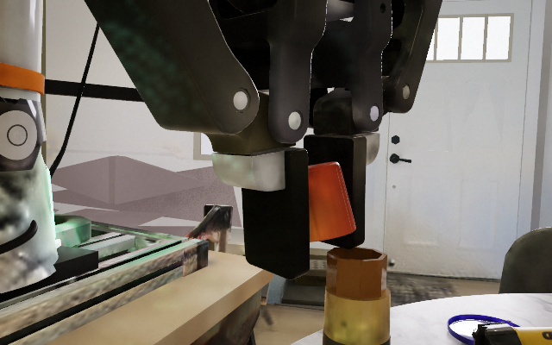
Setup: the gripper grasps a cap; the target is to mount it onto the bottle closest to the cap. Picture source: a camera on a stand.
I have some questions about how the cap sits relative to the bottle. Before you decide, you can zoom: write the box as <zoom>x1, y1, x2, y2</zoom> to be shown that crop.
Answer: <zoom>220, 130, 430, 340</zoom>
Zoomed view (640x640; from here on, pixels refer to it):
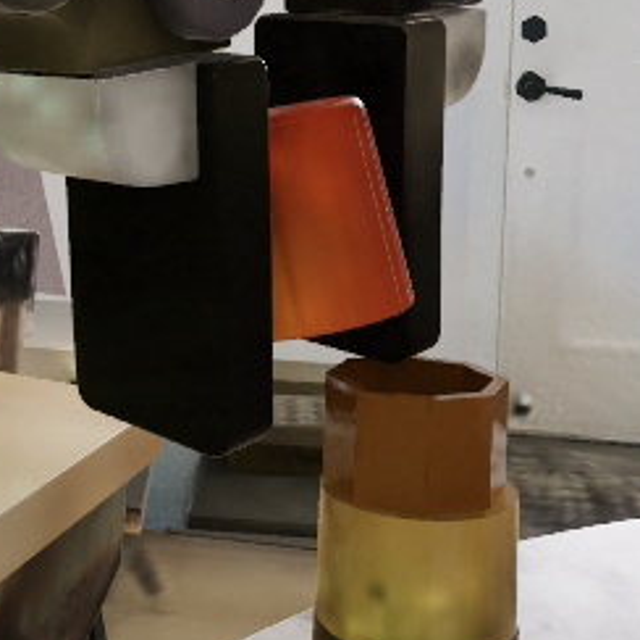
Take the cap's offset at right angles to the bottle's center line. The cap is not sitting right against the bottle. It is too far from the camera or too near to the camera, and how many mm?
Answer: Too near to the camera, by 4 mm.
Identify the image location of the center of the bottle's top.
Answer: (415, 375)
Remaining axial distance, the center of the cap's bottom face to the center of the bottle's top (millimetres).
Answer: 6 mm
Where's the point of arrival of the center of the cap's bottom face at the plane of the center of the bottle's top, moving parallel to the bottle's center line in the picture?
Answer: (298, 379)
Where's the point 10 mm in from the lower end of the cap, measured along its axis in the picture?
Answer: (284, 221)
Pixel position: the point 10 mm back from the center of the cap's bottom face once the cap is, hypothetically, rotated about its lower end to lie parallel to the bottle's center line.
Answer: (303, 220)
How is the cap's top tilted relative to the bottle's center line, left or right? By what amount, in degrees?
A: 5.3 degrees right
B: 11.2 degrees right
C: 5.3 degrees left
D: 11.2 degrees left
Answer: D
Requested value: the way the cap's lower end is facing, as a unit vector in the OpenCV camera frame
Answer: [0.17, 0.99, 0.02]
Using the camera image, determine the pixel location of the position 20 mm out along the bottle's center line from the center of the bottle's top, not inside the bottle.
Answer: (422, 185)
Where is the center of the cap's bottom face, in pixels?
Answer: (300, 317)
